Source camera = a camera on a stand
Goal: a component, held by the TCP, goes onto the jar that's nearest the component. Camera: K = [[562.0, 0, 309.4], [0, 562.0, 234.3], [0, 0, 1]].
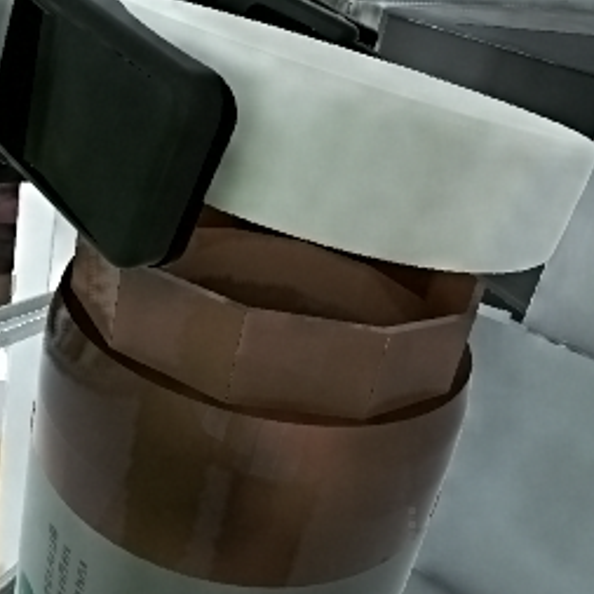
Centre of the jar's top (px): (291, 229)
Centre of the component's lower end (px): (322, 159)
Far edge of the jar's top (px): (304, 186)
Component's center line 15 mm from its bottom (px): (351, 66)
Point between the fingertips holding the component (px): (413, 198)
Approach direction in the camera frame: [-0.23, 0.92, 0.31]
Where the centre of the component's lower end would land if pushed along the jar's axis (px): (303, 235)
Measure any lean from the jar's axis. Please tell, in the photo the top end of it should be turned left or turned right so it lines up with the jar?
left
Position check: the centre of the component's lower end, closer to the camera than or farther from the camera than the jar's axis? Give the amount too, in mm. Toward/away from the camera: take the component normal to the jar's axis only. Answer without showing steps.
Closer, 1 mm
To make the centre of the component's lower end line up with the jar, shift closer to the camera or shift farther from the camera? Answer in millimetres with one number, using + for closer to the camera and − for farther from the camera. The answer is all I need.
-1
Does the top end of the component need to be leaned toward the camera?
No
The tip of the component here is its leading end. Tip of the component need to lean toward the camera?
Yes
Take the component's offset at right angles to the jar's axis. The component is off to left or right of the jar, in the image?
Right
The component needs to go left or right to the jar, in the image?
Left
